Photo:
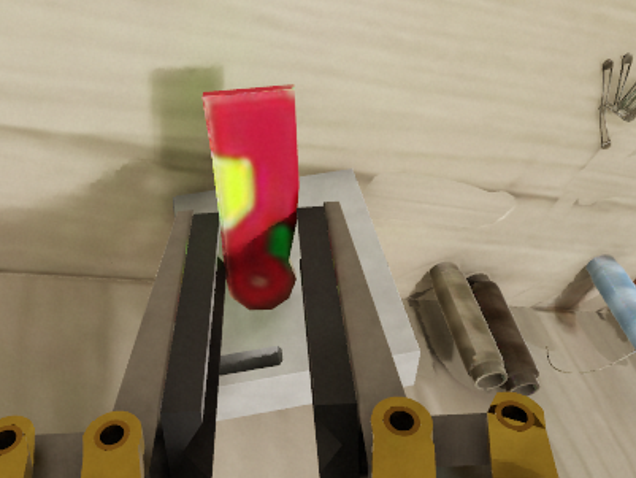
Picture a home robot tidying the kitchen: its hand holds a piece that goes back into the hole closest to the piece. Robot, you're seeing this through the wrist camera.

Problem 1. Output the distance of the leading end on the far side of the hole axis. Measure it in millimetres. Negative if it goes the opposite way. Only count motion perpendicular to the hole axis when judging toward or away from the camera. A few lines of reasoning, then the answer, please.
Leading end at (263, 307), hole at (247, 360)
Gap along the axis ≈ 24.2 mm
Pushed straight in, it lands at (266, 349)
Its miss has a component of 9.0 px to the far side
Scale that way ≈ 3.0 px/mm
Offset = 9.0 / 3.0 = 3.0 mm
Answer: 3.0

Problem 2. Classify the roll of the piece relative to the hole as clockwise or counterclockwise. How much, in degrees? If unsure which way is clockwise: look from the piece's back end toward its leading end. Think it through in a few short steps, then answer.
Across its leading end, its midline runs from (247, 309) to (279, 305)
Matched to the hole, that would run from (247, 309) to (279, 304)
So it's rolled about 2° clockwise
Answer: 2° clockwise

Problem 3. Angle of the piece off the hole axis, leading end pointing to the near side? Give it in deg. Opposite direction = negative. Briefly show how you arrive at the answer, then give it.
Leading end at (263, 307)
50 mm back along its center line: (252, 162)
If it were straight, that would be at (254, 195)
The difference has a component of 37.1 px to the far side
At about 2.91 px/mm, that's 37.1 / 2.91 = 12.7 mm
Its back end leans asin(12.7 / 50) = 15° that way, so its leading end points to the near side
Answer: 15

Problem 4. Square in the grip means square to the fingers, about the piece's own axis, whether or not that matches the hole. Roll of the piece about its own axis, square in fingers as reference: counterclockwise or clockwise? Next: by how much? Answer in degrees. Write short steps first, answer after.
Across its leading end, its midline runs from (247, 309) to (279, 305)
Square in the fingers, that would run from (247, 307) to (279, 306)
So it's rolled about 6° counterclockwise
Answer: 6° counterclockwise

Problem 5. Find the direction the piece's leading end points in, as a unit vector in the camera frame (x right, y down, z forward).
[0.07, 0.91, 0.41]
